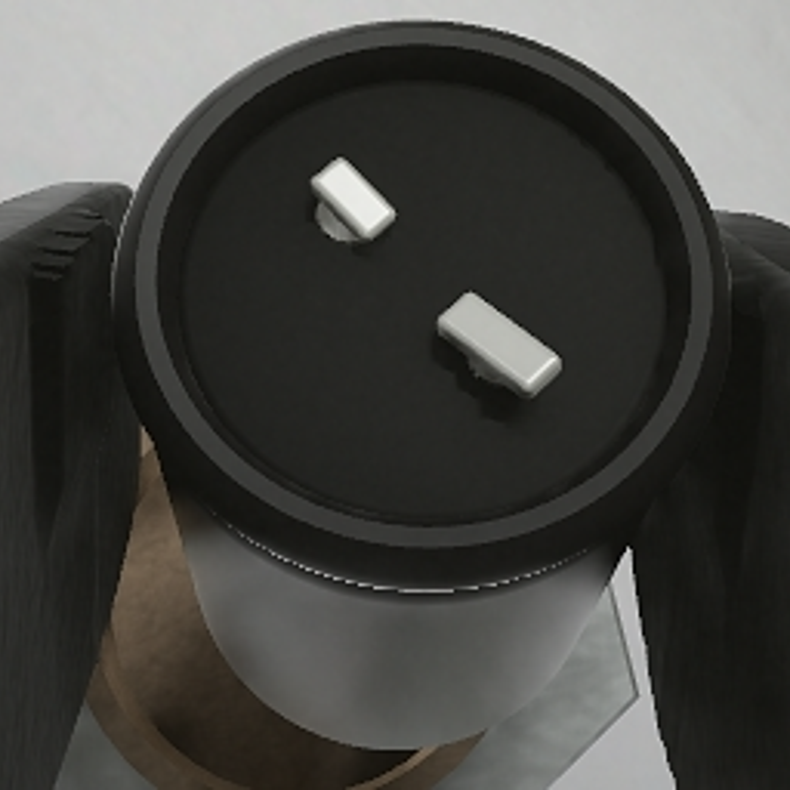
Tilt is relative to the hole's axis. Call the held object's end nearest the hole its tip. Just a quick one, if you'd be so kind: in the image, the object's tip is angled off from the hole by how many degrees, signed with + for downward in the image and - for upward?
+11.8°

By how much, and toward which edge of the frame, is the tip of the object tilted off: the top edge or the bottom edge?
11.8° toward the bottom edge

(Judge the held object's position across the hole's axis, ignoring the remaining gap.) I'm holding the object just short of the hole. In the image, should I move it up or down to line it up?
down

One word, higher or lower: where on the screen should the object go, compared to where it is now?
lower

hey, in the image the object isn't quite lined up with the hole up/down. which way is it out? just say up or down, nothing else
up

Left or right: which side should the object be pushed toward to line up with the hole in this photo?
left

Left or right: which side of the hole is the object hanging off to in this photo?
right

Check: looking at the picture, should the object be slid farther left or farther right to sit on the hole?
Farther left
